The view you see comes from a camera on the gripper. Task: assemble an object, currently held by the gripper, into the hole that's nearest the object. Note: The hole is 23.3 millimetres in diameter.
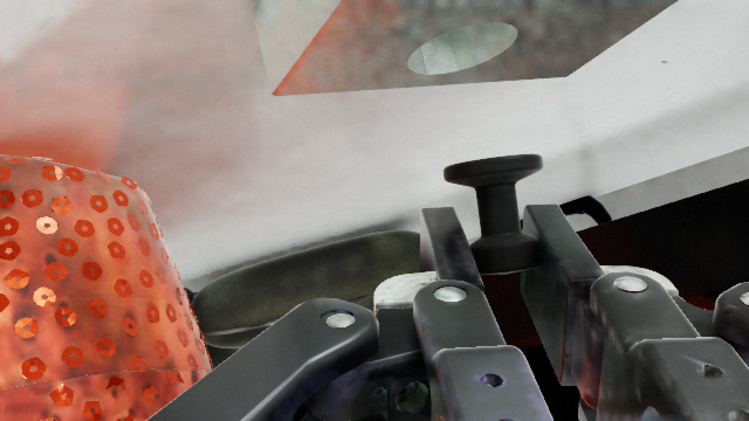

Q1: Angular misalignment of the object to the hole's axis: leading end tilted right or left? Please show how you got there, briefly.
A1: Leading end at (491, 160)
20 mm back along its center line: (504, 259)
If it were straight, that would be at (519, 256)
The difference has a component of 15.3 px left
At about 5.1 px/mm, that's 15.3 / 5.1 = 3.0 mm
Its tail end leans asin(3.0 / 20) = 9° that way, so its leading end points right
Answer: Right

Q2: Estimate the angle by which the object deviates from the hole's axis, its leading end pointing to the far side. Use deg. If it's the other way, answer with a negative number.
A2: -9

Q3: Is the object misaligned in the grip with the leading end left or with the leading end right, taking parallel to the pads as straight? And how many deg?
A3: 6° left
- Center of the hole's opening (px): (462, 50)
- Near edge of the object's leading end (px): (489, 157)
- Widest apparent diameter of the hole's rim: 114 px
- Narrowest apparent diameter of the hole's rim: 40 px
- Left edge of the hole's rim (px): (407, 67)
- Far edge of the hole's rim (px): (467, 68)
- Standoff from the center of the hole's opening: 24.1 mm
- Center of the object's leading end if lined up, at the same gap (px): (494, 159)
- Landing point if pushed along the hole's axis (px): (460, 51)
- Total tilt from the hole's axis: 12°
